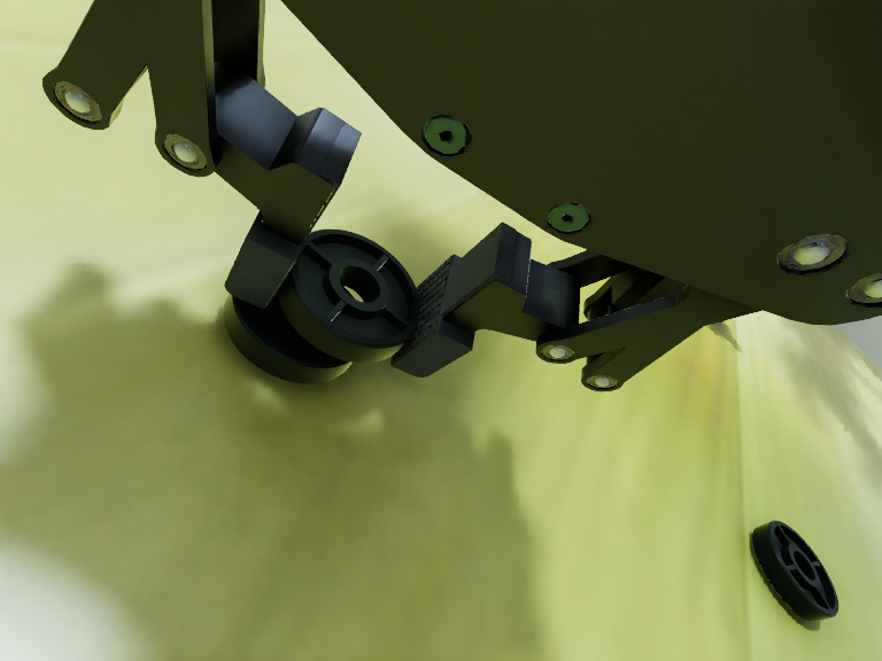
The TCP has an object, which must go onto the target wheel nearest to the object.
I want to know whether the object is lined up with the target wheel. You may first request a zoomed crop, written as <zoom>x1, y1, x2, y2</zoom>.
<zoom>200, 80, 540, 420</zoom>
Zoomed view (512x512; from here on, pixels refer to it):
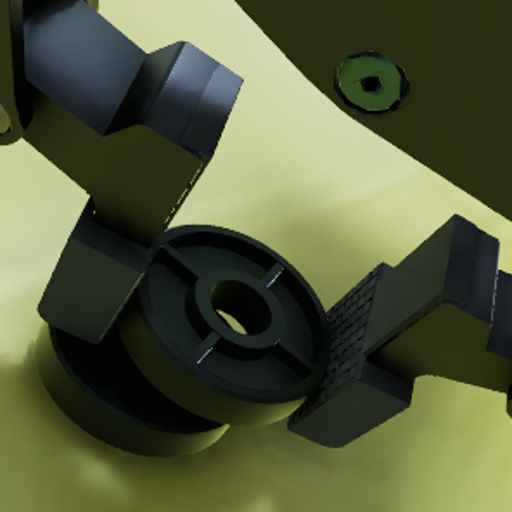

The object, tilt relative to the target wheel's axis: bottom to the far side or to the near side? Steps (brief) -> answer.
Bottom at (219, 335)
10 mm back along its center line: (256, 287)
If it were straight, that would be at (257, 282)
The difference has a component of 4.4 px to the near side
At about 4.84 px/mm, that's 4.4 / 4.84 = 0.9 mm
Its top leans asin(0.9 / 10) = 5° that way, so its bottom points to the far side
So: far side

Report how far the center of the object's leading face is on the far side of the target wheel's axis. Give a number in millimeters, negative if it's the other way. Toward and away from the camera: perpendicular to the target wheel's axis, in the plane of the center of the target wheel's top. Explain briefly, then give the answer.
Bottom at (219, 335), target wheel at (158, 344)
Gap along the axis ≈ 5.3 mm
Pushed straight on, it lands at (201, 361)
Its miss has a component of 8.6 px to the far side
Scale that way ≈ 5.23 px/mm
Offset = 8.6 / 5.23 = 1.6 mm
So: +1.6
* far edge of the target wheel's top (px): (197, 291)
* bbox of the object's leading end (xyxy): [114, 252, 311, 428]
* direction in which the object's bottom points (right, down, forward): [-0.55, 0.53, 0.64]
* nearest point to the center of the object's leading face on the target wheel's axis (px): (176, 317)
